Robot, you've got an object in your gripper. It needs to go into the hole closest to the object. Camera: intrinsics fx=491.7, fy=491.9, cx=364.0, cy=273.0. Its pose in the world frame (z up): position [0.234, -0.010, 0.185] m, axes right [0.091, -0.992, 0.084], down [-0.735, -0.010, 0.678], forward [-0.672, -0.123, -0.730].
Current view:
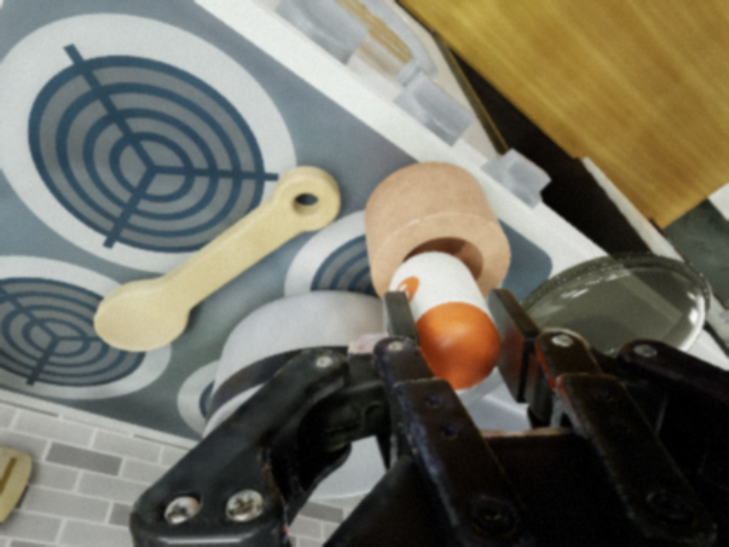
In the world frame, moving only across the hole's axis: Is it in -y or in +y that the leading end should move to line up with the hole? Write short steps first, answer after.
Move right ≈ 6.2 mm, along [0.37, -0.93, 0.00]
Move away from the camera ≈ -2.0 mm, along [-0.93, -0.37, 0.00]
y: 6.2 × -0.93 + -2.0 × -0.37 = -5.0 mm
Final answer: -y
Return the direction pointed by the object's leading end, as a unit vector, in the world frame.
[-0.40, -0.09, -0.91]
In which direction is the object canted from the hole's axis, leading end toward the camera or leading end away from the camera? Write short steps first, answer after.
If it were straight, the object would be seen about 46° from end-on
It's seen about 23° from end-on
Its tail end leans 46 - 23 = 23° toward the camera, so its leading end points away from the camera
Final answer: Away
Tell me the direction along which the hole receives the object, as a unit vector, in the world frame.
[0.00, 0.00, -1.00]
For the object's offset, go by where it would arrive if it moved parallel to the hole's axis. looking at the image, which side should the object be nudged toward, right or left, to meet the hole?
right
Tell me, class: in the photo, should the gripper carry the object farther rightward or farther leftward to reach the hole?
It should carry it farther rightward.
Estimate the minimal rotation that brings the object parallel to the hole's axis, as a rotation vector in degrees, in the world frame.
[5, -23, 0]
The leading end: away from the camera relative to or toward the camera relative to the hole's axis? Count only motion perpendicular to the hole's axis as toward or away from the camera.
Away
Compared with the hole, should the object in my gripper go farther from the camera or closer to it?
It should go closer to the camera.
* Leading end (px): x=430, y=290
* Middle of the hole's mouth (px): x=441, y=270
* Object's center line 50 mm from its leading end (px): x=455, y=348
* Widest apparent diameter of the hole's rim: 86 px
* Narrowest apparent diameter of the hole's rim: 61 px
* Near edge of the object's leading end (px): x=419, y=253
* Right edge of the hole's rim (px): x=483, y=259
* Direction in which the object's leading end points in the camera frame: [-0.03, -0.33, 0.94]
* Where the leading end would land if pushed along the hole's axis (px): x=427, y=277
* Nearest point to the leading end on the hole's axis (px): x=444, y=283
